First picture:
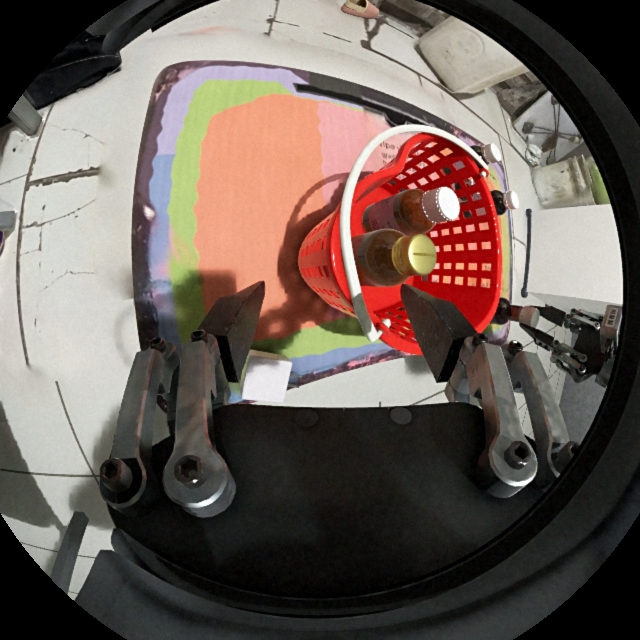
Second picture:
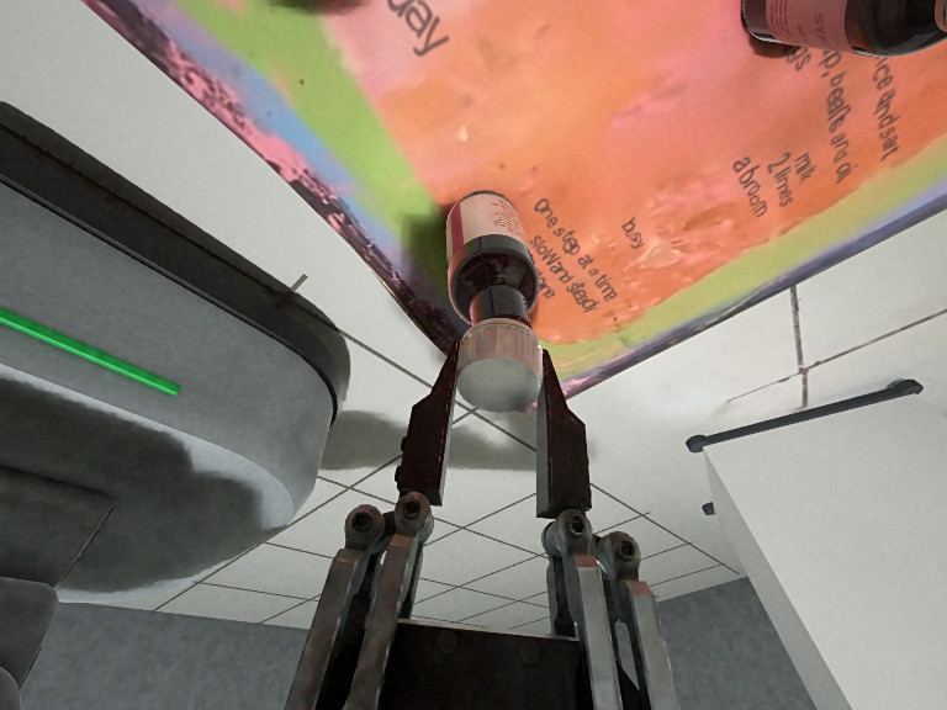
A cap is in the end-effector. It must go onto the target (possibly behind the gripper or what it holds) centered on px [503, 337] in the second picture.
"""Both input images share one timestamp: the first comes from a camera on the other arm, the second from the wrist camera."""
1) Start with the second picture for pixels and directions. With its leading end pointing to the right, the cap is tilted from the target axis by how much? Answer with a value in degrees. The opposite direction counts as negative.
9
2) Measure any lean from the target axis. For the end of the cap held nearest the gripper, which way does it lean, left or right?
left
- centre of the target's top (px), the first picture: (520,314)
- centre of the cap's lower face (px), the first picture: (523,315)
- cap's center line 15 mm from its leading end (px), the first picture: (531,318)
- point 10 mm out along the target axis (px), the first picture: (526,315)
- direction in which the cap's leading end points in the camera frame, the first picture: [-0.30, -0.28, 0.91]
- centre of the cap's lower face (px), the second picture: (500,347)
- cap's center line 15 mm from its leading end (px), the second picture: (499,375)
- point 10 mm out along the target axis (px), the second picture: (506,354)
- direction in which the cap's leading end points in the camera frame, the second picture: [0.09, -0.71, 0.70]
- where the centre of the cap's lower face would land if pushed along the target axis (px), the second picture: (498,338)
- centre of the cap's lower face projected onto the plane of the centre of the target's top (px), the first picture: (520,315)
